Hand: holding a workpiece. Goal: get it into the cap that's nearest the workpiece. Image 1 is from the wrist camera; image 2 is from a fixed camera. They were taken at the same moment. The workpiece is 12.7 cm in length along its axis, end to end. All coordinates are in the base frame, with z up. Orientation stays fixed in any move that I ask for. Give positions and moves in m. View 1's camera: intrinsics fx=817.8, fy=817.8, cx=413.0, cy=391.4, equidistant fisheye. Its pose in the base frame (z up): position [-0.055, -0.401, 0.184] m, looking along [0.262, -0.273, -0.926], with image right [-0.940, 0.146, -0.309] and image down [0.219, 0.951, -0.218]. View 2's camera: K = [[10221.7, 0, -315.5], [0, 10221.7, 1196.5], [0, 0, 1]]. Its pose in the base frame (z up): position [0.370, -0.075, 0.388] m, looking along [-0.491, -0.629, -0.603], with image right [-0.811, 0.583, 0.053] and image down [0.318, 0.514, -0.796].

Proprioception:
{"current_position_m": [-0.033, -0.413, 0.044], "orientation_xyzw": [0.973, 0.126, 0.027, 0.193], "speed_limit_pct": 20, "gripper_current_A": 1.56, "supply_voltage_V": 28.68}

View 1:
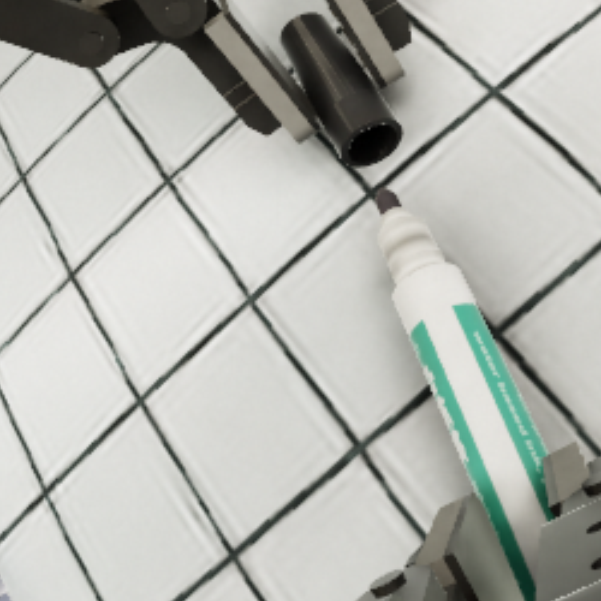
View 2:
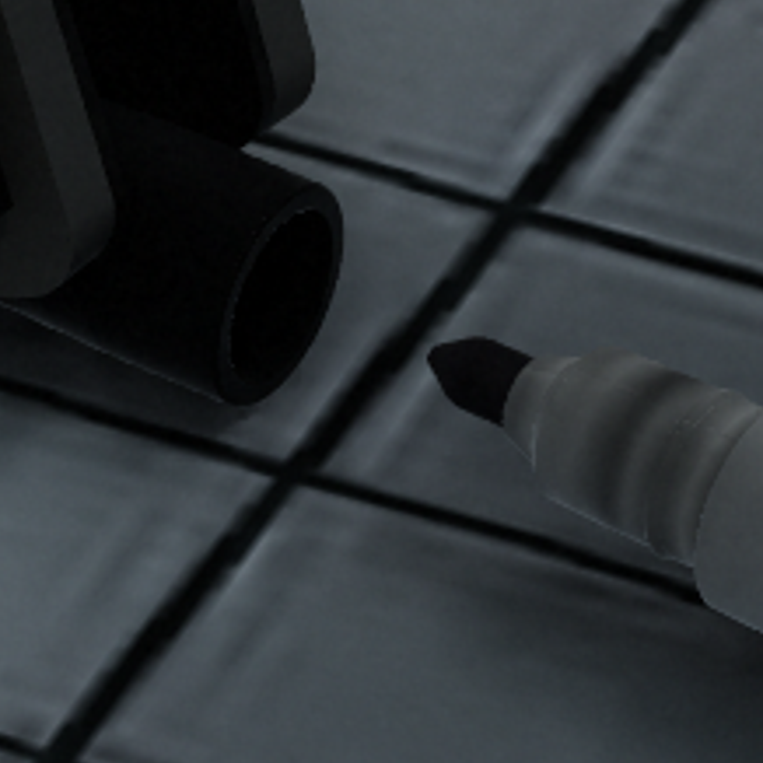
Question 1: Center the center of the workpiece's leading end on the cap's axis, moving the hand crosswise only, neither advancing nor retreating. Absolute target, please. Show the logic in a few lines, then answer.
Now at [-0.033, -0.413, 0.044]
Move by [-0.003, -0.001, -0.003]
x: -0.033 - 0.003 = -0.036
y: -0.413 - 0.001 = -0.414
z: 0.044 - 0.003 = 0.041
So: [-0.036, -0.414, 0.041]
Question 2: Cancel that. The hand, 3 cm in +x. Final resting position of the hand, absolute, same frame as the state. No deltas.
[-0.003, -0.413, 0.044]
